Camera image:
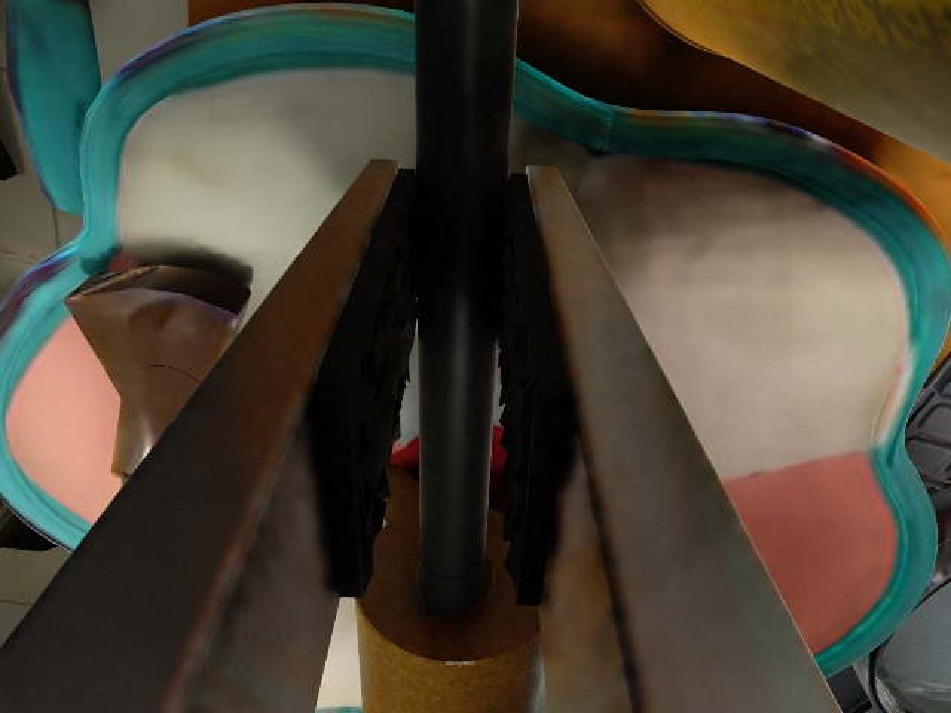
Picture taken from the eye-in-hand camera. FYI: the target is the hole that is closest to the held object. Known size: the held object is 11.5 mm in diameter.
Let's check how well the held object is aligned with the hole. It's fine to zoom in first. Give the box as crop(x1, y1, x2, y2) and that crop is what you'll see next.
crop(260, 400, 560, 700)
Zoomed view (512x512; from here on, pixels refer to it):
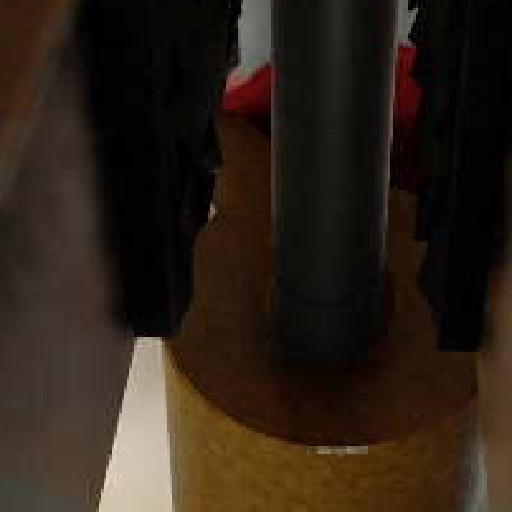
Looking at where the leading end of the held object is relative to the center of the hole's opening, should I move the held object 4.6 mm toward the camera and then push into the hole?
Not yet. That move goes the wrong way. Move the held object 4.6 mm away from the camera. Then slide it straight in.
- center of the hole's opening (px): [333, 295]
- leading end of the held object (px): [326, 322]
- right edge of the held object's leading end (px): [380, 324]
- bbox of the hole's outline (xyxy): [266, 245, 400, 351]
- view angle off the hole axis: 41°
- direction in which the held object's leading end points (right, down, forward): [-0.04, 0.84, 0.54]
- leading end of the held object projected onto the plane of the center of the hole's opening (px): [326, 329]
